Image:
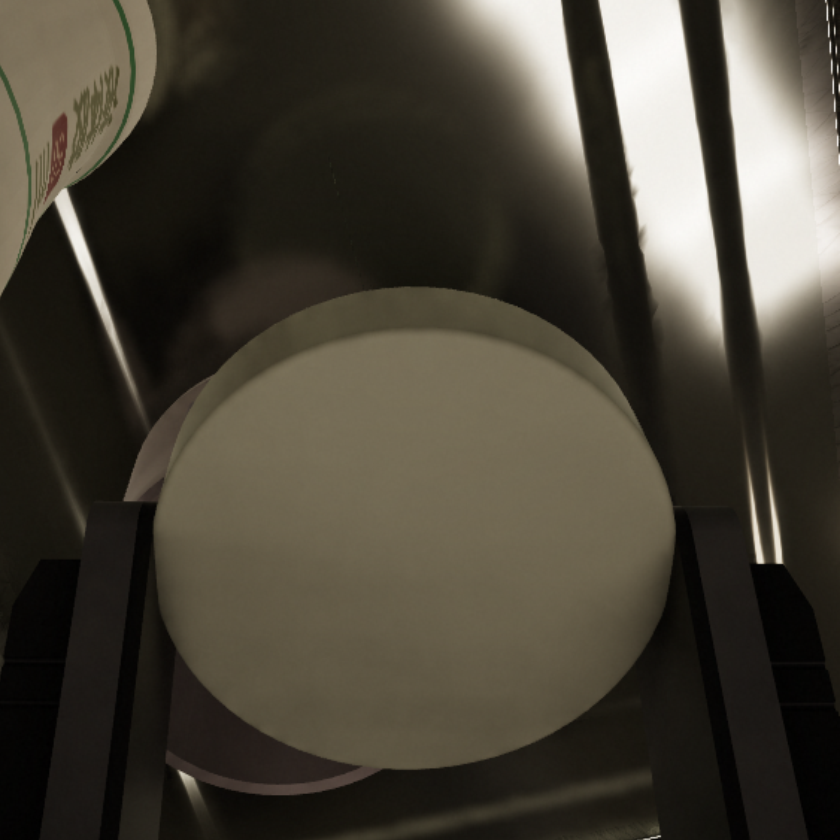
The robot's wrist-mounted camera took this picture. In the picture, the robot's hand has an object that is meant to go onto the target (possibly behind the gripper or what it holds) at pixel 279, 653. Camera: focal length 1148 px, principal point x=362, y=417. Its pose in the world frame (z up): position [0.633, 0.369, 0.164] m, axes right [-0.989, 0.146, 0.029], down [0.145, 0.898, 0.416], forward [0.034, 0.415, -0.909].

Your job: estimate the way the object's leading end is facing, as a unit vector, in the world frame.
[-0.03, -0.03, -1.00]
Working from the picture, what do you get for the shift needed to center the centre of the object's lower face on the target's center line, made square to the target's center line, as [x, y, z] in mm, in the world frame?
[18.4, 21.0, 0.0]
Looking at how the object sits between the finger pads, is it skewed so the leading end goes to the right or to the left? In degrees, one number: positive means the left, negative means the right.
-0.2
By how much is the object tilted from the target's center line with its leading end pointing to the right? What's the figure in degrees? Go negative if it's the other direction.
+1.2
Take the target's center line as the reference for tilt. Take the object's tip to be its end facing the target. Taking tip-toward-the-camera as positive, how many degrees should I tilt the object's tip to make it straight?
-2.1 degrees
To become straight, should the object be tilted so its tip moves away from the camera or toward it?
It should be tilted so its tip moves away from the camera.
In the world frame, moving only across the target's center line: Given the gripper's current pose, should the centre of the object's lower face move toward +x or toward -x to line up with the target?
+x
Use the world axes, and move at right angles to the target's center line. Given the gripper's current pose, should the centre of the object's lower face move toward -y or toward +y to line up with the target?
+y
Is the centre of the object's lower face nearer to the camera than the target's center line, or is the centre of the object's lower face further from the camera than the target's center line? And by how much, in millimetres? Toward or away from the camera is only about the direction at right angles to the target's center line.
nearer, 23.3 mm
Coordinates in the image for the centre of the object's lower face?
x=408, y=514
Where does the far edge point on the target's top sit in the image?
x=285, y=796
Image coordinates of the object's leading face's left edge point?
x=166, y=517
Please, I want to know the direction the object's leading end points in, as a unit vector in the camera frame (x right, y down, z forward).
[-0.01, -0.45, 0.89]
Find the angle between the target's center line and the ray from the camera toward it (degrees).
36.2°
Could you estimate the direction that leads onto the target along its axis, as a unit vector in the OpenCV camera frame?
[-0.03, -0.42, 0.91]
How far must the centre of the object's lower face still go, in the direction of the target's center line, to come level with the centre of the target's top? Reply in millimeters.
7.2 mm
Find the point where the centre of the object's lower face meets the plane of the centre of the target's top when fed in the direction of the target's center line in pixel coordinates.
x=404, y=483
